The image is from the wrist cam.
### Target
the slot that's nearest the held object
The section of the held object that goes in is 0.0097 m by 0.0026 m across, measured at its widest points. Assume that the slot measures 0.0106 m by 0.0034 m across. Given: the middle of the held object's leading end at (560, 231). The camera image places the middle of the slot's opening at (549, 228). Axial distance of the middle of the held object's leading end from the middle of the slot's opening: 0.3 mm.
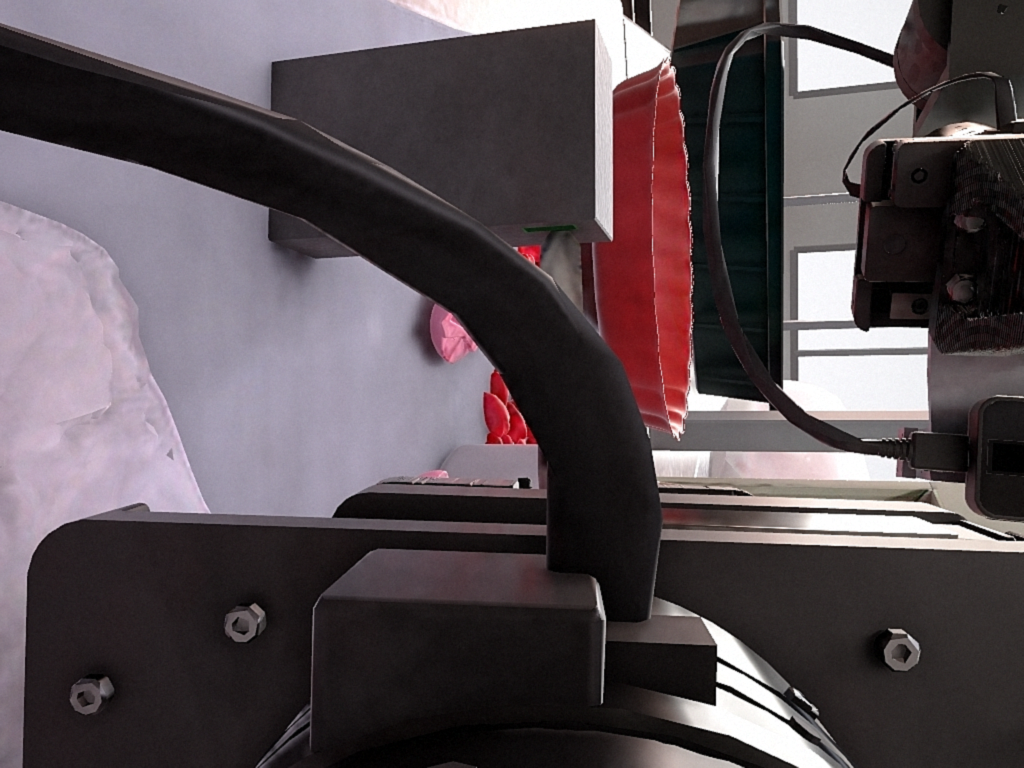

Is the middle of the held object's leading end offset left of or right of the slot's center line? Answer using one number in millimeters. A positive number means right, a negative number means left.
+2
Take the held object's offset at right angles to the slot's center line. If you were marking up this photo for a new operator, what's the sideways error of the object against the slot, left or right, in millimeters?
Right, 2 mm
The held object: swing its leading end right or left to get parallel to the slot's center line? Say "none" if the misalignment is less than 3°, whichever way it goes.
none
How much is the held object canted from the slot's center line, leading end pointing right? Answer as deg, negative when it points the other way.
0
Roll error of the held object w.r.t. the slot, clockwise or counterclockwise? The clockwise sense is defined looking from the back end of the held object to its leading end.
clockwise
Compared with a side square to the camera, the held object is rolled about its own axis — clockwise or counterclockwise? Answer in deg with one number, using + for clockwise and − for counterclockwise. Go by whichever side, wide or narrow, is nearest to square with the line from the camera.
+1
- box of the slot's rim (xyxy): [523, 225, 576, 232]
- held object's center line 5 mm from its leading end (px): (560, 255)
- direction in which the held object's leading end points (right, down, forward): [-0.01, -1.00, 0.02]
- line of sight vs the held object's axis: 79°
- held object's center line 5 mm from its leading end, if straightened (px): (560, 255)
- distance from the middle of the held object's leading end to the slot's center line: 3 mm
